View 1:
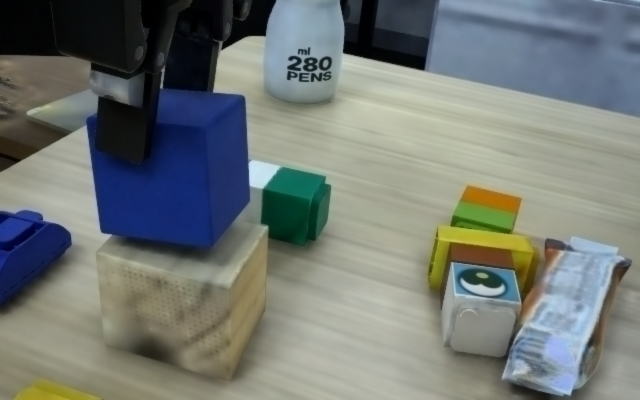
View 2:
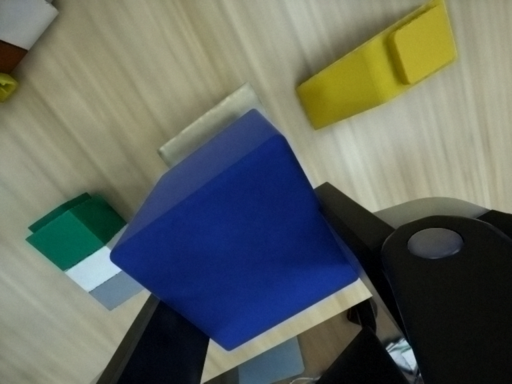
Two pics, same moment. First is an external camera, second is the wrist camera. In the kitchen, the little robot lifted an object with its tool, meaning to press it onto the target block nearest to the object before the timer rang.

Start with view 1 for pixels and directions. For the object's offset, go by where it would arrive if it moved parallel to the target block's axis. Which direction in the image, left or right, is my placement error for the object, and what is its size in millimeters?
Left, 3.3 mm
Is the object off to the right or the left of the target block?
It's off to the left.
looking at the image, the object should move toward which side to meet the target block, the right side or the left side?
the right side
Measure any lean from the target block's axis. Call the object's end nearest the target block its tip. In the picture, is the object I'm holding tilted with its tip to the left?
No
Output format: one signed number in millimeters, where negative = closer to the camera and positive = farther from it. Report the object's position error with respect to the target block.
5.6
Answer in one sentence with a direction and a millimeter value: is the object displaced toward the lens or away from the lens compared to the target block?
It is displaced 5.6 mm away from the lens.
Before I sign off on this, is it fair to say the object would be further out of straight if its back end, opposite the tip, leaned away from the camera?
Yes
